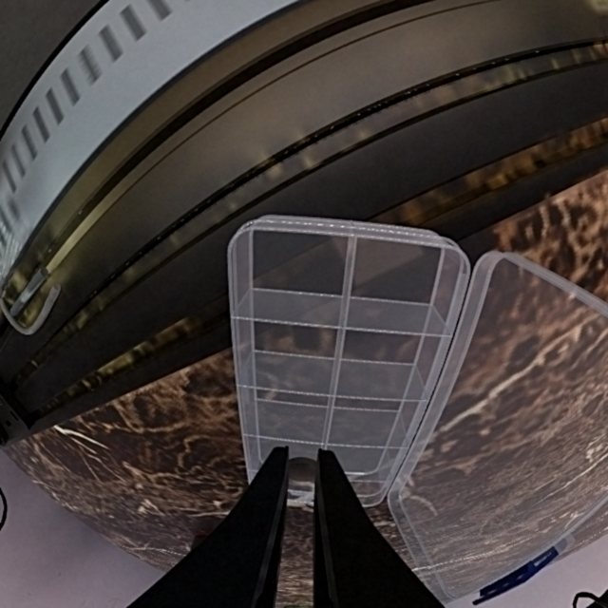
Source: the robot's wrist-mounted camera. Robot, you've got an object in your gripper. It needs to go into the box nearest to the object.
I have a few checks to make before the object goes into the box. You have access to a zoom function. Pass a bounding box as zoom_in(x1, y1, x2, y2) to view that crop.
zoom_in(190, 290, 450, 550)
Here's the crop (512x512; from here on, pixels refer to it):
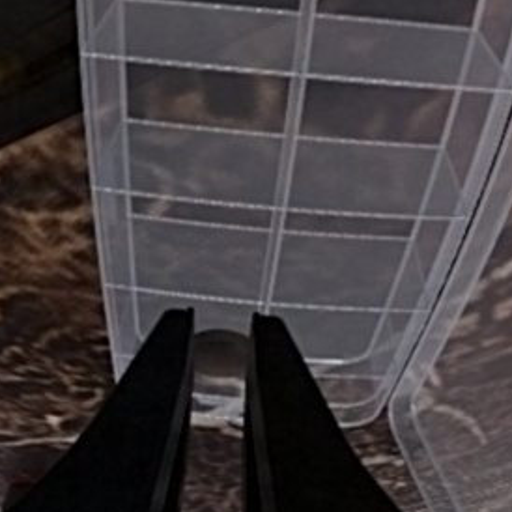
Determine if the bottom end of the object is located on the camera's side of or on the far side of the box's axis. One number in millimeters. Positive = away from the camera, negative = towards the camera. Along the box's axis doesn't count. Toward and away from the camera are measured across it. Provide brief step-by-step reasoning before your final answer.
Leading end at (222, 343), box at (186, 251)
Gap along the axis ≈ 10.9 mm
Pushed straight in, it lands at (227, 295)
Its miss has a component of 37.2 px away from the camera
Scale that way ≈ 3.58 px/mm
Offset = 37.2 / 3.58 = 10.4 mm
Answer: 10.4
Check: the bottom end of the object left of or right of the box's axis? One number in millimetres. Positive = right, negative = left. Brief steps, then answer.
Leading end at (222, 343), box at (186, 251)
Gap along the axis ≈ 10.9 mm
Pushed straight in, it lands at (227, 295)
Its miss has a component of 47.5 px right
Scale that way ≈ 5.67 px/mm
Offset = 47.5 / 5.67 = 8.4 mm
Answer: 8.4
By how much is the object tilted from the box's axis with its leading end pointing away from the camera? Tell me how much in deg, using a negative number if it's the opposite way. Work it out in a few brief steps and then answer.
If it were straight, the object would be seen about 56° from end-on
It's seen about 56° from end-on
Its tail end leans 56 - 56 = 0°
Answer: 0
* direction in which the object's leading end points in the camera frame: [0.07, -0.44, 0.89]
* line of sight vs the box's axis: 48°
